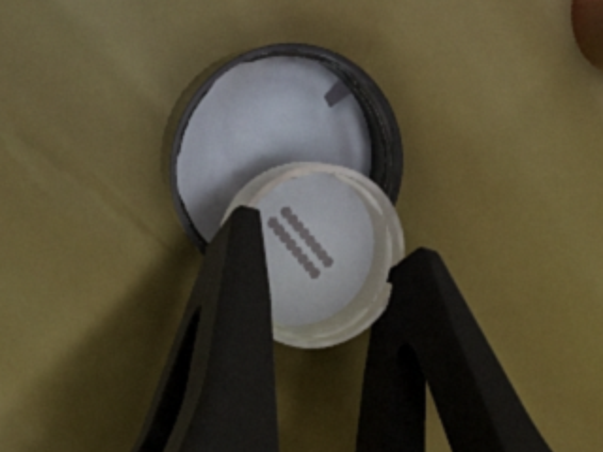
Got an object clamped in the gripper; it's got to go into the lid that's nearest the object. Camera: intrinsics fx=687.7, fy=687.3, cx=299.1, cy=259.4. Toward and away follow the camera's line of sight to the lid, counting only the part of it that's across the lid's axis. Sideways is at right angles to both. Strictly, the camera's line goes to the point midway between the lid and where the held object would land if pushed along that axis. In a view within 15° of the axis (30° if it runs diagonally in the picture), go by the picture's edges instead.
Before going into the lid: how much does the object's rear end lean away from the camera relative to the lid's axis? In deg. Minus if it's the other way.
-3
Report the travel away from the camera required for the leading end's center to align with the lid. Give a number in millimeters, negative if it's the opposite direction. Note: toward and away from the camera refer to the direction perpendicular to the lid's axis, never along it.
-7
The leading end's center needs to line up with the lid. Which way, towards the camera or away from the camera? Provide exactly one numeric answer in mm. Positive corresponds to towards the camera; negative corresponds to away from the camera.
7
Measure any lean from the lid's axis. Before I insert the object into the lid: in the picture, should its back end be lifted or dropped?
Dropped
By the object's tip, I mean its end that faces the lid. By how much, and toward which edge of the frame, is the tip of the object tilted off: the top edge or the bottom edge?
4° toward the bottom edge
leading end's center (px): [299, 247]
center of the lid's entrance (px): [293, 171]
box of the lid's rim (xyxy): [175, 49, 398, 282]
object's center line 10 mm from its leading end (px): [318, 257]
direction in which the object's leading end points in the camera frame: [-0.32, -0.18, 0.93]
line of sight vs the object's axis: 21 deg
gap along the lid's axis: 4 mm
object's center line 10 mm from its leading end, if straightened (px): [318, 262]
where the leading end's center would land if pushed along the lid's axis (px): [293, 242]
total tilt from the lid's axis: 5 deg
